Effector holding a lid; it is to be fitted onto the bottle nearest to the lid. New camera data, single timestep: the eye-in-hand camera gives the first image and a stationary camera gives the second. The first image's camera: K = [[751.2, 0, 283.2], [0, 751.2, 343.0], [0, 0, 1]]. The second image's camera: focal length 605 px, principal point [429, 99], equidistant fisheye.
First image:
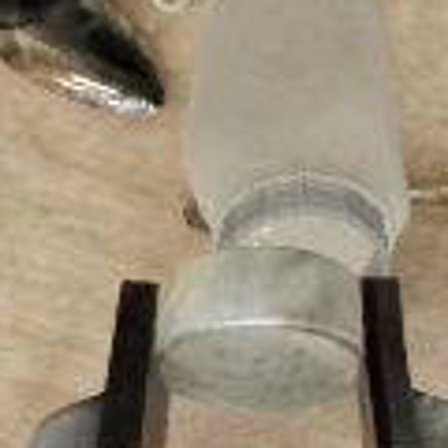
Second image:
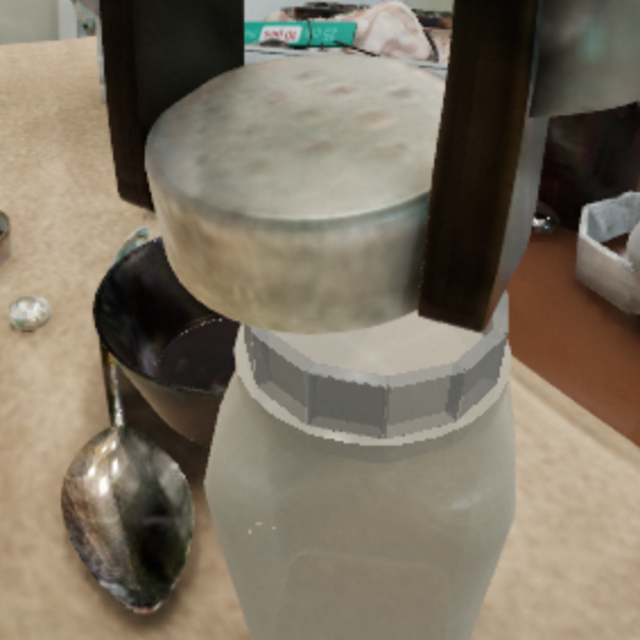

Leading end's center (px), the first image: [261, 301]
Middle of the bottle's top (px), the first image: [303, 272]
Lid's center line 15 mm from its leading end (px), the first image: [261, 371]
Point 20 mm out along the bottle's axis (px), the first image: [306, 351]
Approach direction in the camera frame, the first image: [-0.01, -0.79, 0.61]
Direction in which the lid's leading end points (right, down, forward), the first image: [-0.02, -0.88, 0.47]
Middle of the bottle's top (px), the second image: [376, 293]
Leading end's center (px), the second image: [321, 223]
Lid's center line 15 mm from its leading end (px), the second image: [315, 122]
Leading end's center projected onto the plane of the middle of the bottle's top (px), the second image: [320, 273]
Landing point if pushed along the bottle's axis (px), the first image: [261, 272]
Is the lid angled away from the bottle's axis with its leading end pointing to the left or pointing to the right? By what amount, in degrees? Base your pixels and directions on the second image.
Right, 4°
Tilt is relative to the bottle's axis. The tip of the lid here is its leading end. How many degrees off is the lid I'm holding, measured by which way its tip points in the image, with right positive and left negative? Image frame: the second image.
4°
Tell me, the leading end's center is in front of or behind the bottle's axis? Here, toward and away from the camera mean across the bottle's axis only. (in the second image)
Behind
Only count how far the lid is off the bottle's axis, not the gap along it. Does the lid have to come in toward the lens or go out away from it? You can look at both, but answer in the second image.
in
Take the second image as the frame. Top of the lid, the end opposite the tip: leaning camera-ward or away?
Camera-ward
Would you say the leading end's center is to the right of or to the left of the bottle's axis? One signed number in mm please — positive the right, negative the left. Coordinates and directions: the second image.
-7.5
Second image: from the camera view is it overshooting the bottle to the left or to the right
to the left
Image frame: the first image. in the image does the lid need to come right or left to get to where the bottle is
right
